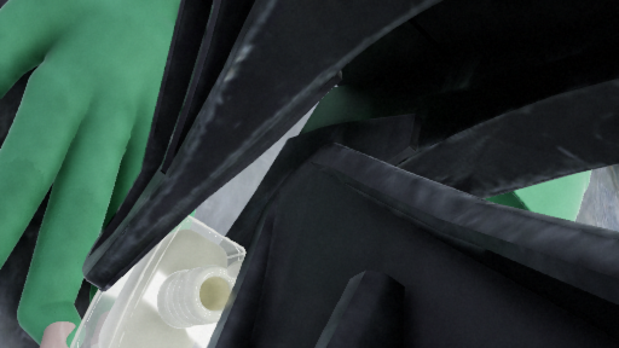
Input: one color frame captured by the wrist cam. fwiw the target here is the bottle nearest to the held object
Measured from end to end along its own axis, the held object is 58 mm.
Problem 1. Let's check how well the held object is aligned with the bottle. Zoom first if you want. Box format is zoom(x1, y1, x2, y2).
zoom(120, 200, 250, 330)
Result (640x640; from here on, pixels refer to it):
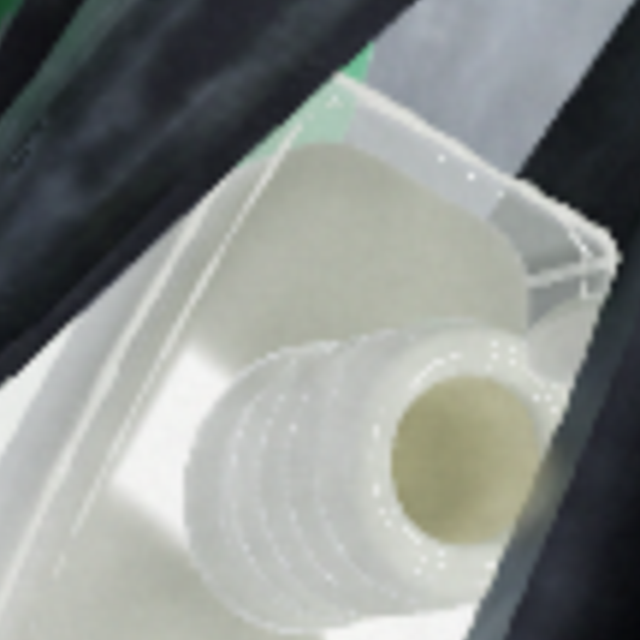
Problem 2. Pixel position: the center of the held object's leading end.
(551, 340)
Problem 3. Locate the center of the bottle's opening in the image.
(470, 458)
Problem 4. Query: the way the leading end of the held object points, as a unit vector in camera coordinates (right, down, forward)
[-0.52, 0.14, 0.84]
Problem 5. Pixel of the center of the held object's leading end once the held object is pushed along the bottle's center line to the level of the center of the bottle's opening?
(448, 367)
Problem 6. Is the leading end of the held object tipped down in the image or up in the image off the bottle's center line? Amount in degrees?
5° up
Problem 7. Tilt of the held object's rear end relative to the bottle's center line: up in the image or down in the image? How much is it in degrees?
5° down
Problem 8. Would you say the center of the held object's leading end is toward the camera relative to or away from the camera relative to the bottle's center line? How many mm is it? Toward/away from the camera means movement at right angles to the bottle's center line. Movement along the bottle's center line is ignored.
0.2 mm toward
